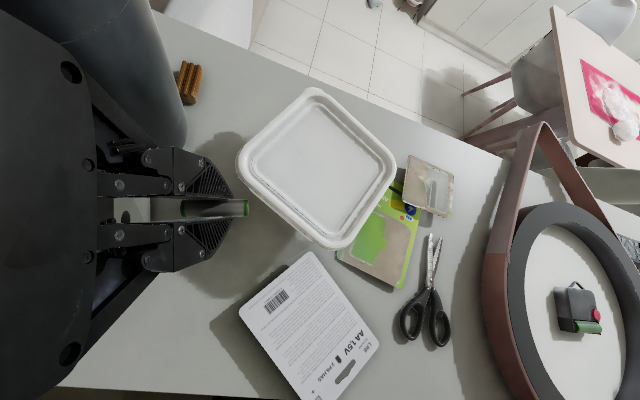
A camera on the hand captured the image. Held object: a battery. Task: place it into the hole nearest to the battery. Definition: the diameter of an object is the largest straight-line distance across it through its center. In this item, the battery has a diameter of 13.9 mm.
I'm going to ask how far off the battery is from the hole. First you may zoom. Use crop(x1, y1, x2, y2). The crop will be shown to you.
crop(80, 110, 250, 280)
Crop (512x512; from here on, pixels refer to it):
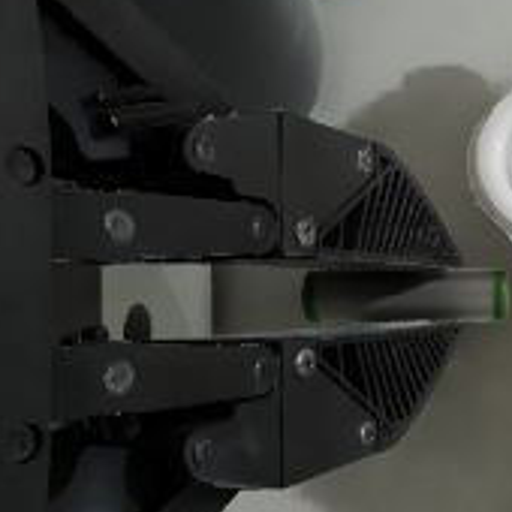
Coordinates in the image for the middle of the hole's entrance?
(138, 335)
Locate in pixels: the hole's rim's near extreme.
(123, 336)
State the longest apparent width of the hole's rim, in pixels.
65 px
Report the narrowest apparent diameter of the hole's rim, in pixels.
28 px
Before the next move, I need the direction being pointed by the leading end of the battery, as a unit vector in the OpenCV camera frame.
[-0.97, 0.00, -0.26]
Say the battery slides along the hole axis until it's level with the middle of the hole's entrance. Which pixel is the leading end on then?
(161, 297)
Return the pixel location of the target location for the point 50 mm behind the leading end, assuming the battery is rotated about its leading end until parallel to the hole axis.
(506, 295)
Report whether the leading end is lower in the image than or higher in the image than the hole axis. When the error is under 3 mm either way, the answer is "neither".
Higher
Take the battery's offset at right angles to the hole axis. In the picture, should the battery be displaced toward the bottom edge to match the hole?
Yes
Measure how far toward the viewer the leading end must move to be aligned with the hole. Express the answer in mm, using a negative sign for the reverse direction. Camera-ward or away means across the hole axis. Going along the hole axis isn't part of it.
12.2
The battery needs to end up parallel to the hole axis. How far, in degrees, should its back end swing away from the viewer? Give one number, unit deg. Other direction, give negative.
4
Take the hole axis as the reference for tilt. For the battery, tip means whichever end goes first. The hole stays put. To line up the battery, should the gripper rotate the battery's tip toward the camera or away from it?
Rotate the tip 4° toward the camera.
